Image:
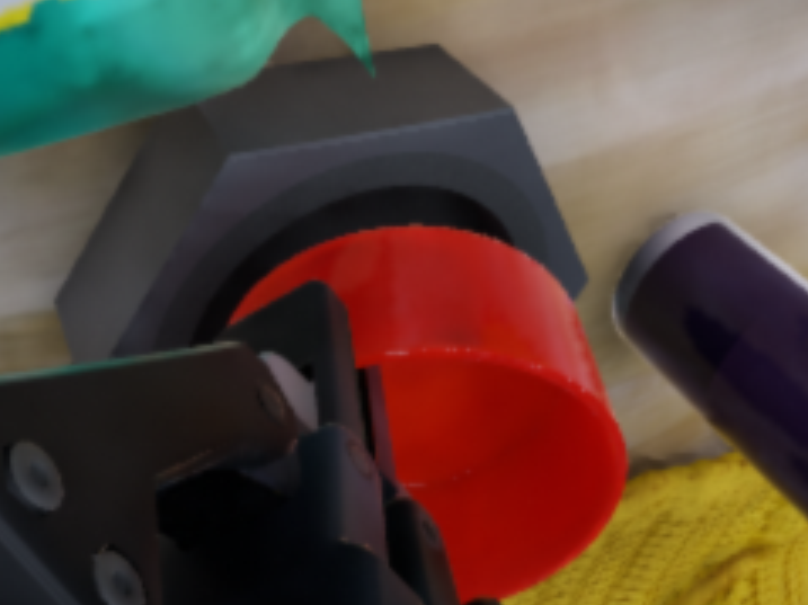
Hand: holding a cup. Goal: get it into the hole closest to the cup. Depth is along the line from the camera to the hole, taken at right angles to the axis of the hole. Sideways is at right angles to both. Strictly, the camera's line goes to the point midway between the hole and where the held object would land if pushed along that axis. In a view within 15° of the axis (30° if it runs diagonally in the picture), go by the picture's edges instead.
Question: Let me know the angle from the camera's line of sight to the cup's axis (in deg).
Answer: 43 deg
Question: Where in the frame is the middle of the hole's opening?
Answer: (362, 342)
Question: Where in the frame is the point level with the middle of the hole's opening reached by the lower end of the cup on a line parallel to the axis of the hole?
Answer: (361, 311)
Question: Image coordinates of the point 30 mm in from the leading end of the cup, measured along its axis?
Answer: (412, 482)
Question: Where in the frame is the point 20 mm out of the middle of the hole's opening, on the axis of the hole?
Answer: (403, 402)
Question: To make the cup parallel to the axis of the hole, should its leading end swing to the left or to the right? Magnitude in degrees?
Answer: Left, 20 deg
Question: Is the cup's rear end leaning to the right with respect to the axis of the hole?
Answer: No
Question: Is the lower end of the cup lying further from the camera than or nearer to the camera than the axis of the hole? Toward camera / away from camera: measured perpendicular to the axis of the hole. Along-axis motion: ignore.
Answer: Nearer
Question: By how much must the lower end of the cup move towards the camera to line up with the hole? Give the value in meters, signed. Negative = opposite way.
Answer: -0.008
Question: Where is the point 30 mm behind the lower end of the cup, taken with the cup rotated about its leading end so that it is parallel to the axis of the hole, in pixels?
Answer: (475, 470)
